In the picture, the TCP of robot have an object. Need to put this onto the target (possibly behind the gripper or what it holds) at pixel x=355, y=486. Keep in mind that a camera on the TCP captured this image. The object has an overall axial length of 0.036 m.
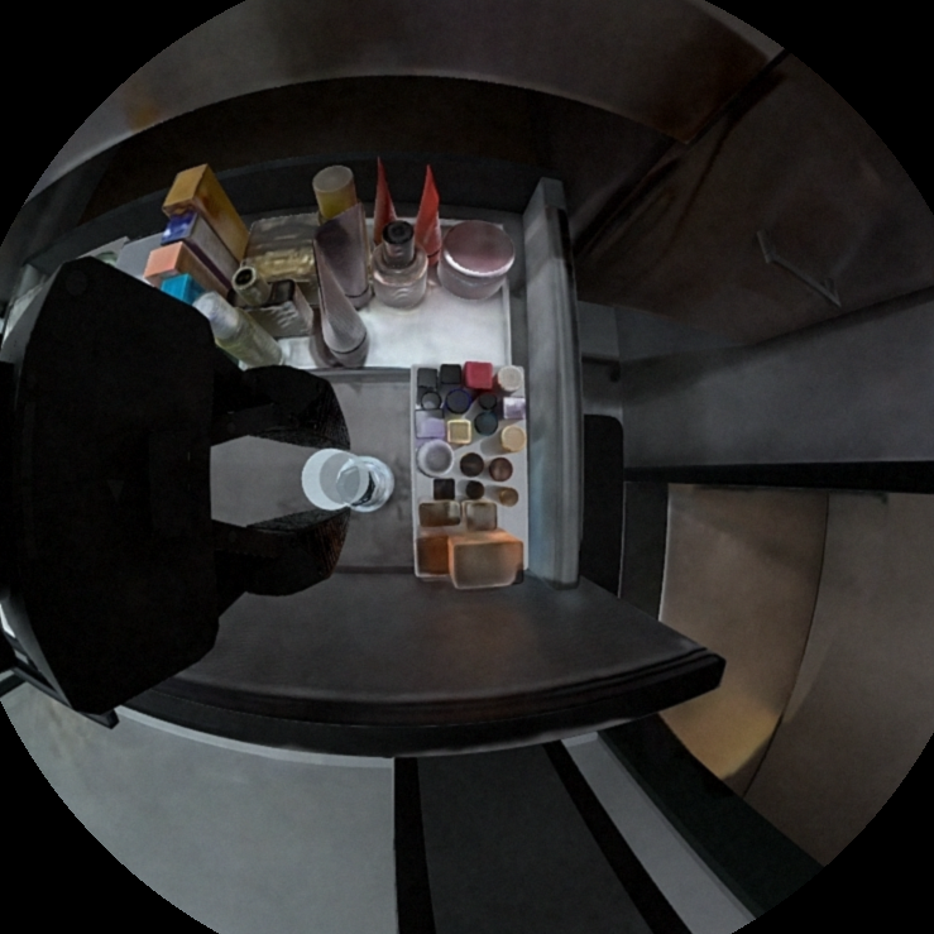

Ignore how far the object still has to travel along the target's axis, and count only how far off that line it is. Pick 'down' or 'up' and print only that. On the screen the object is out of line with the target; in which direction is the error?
up
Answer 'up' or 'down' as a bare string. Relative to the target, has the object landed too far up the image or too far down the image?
up
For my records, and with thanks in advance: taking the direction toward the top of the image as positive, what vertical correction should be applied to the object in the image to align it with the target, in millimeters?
-5.1 mm
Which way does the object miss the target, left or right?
left
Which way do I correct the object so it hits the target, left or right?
right
